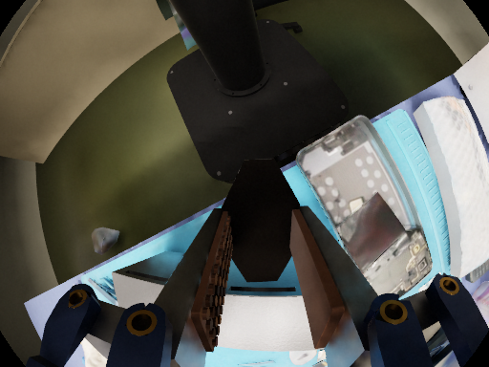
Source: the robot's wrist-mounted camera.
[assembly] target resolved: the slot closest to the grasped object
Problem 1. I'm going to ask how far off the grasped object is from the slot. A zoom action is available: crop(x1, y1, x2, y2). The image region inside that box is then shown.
crop(160, 110, 390, 340)
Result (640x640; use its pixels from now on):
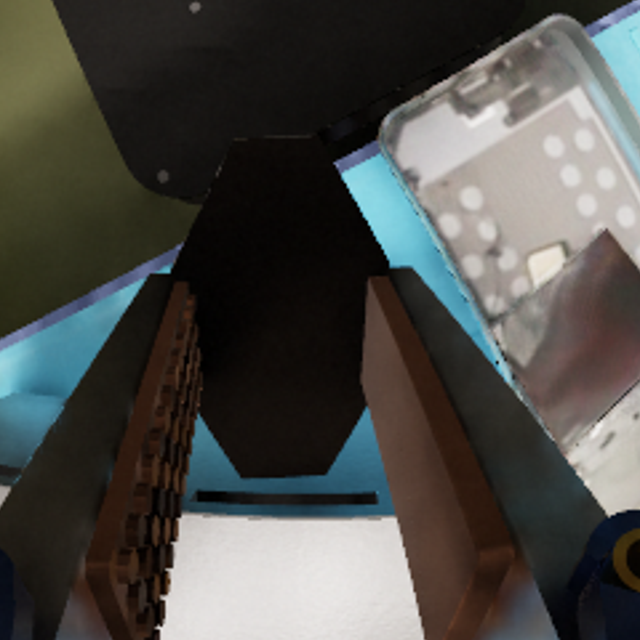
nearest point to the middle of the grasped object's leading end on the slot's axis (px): (283, 478)
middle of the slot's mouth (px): (283, 499)
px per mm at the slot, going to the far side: 2.2
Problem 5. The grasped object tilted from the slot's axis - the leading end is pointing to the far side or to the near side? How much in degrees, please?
21.1° to the far side
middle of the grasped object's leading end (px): (283, 474)
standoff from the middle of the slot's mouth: 4.5 mm
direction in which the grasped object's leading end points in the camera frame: [0.05, 0.96, 0.28]
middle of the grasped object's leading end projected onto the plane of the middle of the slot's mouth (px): (284, 495)
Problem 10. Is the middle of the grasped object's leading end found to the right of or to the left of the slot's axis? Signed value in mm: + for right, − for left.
0.2
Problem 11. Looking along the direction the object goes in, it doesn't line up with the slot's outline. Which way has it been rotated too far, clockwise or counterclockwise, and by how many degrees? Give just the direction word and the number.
counterclockwise 8.6
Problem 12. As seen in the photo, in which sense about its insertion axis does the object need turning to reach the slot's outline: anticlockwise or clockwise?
clockwise
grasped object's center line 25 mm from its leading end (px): (282, 369)
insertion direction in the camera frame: [0.04, 1.00, -0.09]
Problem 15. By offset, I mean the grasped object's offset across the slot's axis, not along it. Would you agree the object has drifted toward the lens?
No
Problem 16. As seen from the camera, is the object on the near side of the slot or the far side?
far
